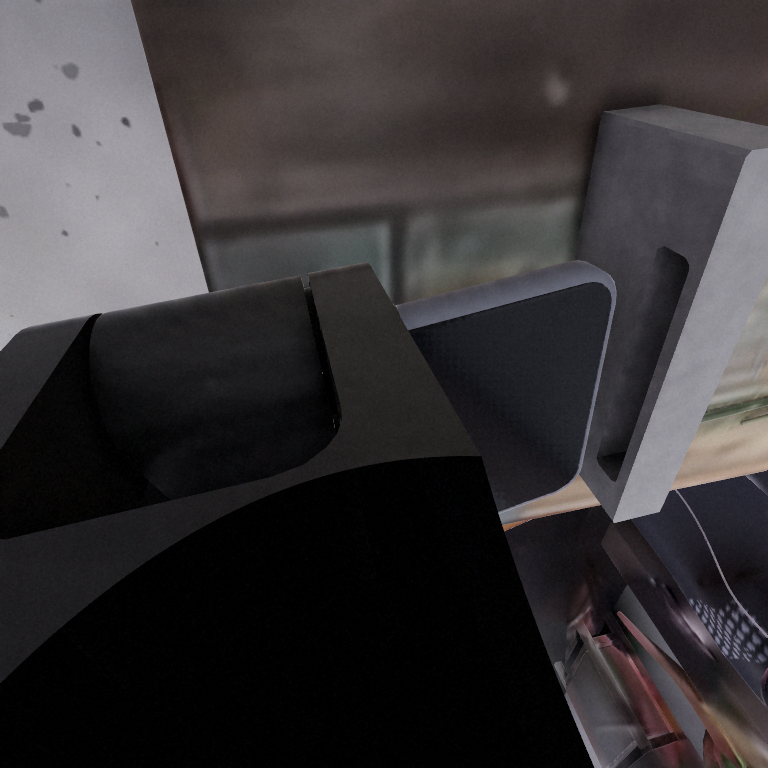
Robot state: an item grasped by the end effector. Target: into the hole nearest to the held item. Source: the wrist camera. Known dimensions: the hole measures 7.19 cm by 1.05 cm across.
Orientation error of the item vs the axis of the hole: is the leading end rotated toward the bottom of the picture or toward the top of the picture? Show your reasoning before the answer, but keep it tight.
Leading end at (589, 385)
30 mm back along its center line: (484, 418)
If it were straight, that would be at (479, 408)
The difference has a component of 10.8 px toward the bottom of the picture
At about 4.05 px/mm, that's 10.8 / 4.05 = 2.7 mm
Its rear end leans asin(2.7 / 30) = 5° that way, so its leading end points toward the top of the picture
Answer: up

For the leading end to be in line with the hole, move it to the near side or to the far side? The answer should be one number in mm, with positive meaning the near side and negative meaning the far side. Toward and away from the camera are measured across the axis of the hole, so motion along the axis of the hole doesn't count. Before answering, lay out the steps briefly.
Leading end at (589, 385), hole at (633, 381)
Gap along the axis ≈ 13.4 mm
Pushed straight in, it lands at (636, 376)
Its miss has a component of 3.9 px to the near side
Scale that way ≈ 2.41 px/mm
Offset = 3.9 / 2.41 = 1.6 mm
Answer: -1.6

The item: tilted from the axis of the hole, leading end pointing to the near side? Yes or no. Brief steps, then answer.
Leading end at (589, 385)
30 mm back along its center line: (484, 418)
If it were straight, that would be at (479, 408)
The difference has a component of 2.3 px to the near side
At about 1.26 px/mm, that's 2.3 / 1.26 = 1.8 mm
Its rear end leans asin(1.8 / 30) = 3° that way, so its leading end points to the far side
Answer: no

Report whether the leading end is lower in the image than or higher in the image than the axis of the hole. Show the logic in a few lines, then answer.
Leading end at (589, 385), hole at (633, 381)
Gap along the axis ≈ 13.4 mm
Pushed straight in, it lands at (636, 376)
Its miss has a component of 4.5 px toward the top of the picture
Scale that way ≈ 3.82 px/mm
Offset = 4.5 / 3.82 = 1.2 mm
Answer: higher

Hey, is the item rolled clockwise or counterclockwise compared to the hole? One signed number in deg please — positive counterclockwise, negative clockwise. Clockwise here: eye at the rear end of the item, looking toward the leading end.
1

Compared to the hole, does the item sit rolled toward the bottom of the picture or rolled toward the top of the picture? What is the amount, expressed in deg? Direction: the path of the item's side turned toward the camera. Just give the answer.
up, 1°

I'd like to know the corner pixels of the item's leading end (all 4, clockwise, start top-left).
(599, 268), (624, 282), (582, 477), (564, 458)

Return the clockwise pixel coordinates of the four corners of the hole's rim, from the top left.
(659, 243), (692, 261), (615, 485), (595, 460)

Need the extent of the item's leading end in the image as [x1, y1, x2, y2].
[564, 268, 624, 477]

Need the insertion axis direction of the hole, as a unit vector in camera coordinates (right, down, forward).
[0.97, -0.19, 0.13]

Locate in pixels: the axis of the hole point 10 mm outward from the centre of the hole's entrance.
(599, 388)

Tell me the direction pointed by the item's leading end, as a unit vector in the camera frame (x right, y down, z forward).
[0.94, -0.27, 0.19]

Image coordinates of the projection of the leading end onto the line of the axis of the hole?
(587, 391)
